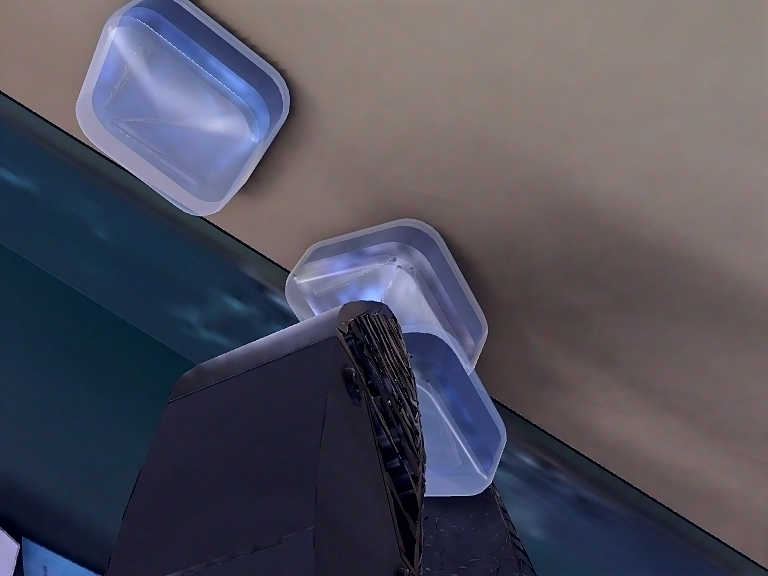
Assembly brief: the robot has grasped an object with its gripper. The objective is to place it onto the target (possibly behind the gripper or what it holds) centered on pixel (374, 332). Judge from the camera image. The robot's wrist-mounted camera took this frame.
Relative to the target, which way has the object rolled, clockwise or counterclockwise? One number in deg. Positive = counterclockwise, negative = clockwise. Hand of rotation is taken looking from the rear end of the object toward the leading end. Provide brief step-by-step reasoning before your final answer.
Across its leading end, its midline runs from (344, 395) to (485, 382)
Matched to the target, that would run from (345, 397) to (484, 380)
So it's rolled about 1° clockwise
So: -1
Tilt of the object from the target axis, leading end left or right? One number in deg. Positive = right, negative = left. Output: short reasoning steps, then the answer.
Leading end at (410, 389)
10 mm back along its center line: (393, 424)
If it were straight, that would be at (393, 424)
The difference has a component of 0.3 px left
At about 5.03 px/mm, that's 0.3 / 5.03 = 0.1 mm
Its rear end leans asin(0.1 / 10) = 1° that way, so its leading end points right
So: 1
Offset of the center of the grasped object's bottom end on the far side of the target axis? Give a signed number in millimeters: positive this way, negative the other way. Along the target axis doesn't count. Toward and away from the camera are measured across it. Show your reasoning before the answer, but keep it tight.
Leading end at (410, 389), target at (374, 332)
Gap along the axis ≈ 5.9 mm
Pushed straight on, it lands at (420, 369)
Its miss has a component of 11.6 px away from the camera
Scale that way ≈ 3.11 px/mm
Offset = 11.6 / 3.11 = 3.7 mm
So: 3.7
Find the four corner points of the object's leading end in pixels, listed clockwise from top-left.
(304, 336), (447, 314), (519, 443), (380, 450)
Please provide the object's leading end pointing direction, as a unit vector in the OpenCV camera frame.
[0.37, -0.62, 0.69]
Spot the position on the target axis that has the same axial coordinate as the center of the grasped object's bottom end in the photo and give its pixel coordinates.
(363, 351)
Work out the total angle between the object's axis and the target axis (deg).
1°
